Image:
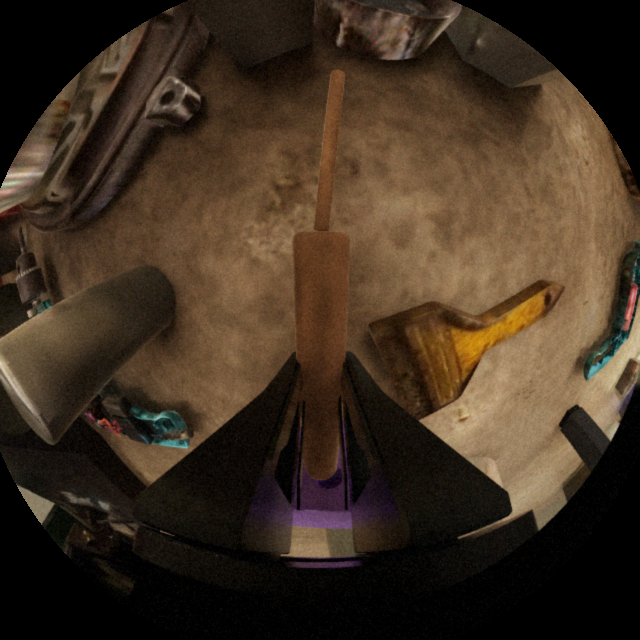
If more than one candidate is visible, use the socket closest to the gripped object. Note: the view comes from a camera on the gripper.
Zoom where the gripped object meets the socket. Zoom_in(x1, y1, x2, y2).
zoom_in(250, 370, 440, 560)
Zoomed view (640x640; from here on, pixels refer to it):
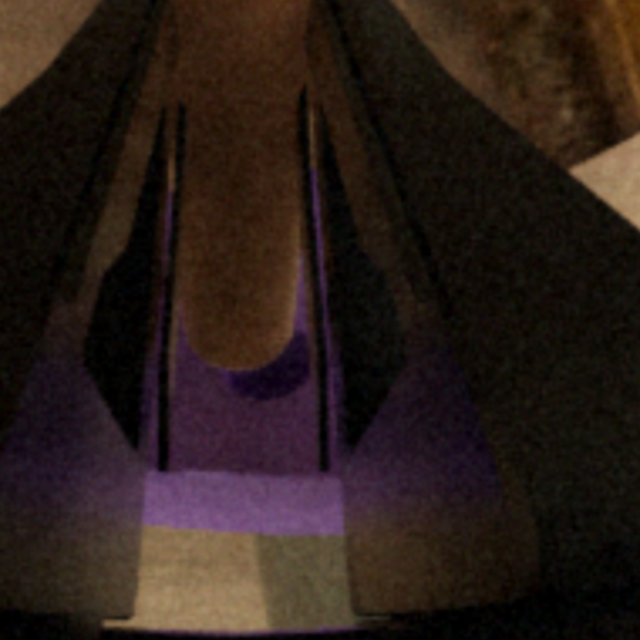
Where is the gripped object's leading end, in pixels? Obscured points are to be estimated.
[237, 332]
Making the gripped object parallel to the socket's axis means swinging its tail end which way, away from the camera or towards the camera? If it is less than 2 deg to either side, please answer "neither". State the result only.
neither
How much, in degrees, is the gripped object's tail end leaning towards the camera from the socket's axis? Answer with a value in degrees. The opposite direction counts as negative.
-1
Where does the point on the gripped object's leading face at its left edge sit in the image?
[185, 338]
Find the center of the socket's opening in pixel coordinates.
[266, 359]
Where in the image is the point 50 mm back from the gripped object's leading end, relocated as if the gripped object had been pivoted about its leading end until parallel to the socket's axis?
[190, 143]
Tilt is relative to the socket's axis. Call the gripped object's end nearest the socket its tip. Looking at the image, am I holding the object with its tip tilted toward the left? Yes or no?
Yes
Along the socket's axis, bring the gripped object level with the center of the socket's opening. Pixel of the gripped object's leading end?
[256, 402]
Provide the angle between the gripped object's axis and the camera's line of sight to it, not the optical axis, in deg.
33 deg
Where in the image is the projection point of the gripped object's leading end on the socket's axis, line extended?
[249, 283]
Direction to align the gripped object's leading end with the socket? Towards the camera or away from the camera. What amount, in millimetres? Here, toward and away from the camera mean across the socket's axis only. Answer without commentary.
Away, 9.8 mm
